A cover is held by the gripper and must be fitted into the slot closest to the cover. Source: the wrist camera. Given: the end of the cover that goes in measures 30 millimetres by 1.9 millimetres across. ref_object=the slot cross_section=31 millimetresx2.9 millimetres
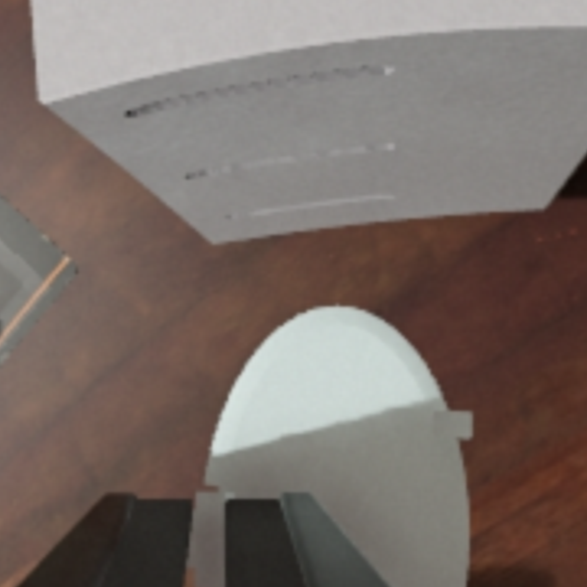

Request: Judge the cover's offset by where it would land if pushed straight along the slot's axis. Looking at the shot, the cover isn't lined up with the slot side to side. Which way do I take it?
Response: Left

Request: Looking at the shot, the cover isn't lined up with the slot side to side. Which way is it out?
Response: Right

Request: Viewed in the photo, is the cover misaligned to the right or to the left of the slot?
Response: Right

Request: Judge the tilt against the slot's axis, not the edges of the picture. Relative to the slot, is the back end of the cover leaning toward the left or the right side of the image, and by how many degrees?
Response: Toward the left side, 7 degrees

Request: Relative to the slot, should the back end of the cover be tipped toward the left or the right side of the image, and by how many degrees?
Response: Toward the right side, 7 degrees

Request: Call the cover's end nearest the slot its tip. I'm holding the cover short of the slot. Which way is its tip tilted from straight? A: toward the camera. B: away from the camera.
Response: B
